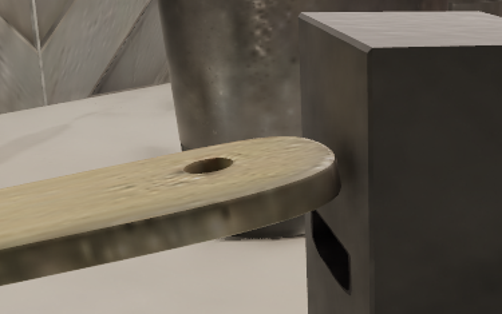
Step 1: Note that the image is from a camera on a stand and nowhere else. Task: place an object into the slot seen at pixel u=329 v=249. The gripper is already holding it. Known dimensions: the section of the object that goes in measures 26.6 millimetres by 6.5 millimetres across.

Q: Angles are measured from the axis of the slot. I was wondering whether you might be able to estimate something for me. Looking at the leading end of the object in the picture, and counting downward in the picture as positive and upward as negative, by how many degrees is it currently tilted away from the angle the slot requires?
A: -9.0°
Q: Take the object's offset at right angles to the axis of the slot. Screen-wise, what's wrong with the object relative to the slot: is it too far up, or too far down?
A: It's too far up on the screen.
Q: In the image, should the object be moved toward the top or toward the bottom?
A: Bottom
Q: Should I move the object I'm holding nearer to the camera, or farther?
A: I should move it farther.
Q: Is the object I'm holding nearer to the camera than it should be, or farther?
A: It's nearer than it should be.
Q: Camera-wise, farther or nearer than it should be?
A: Nearer
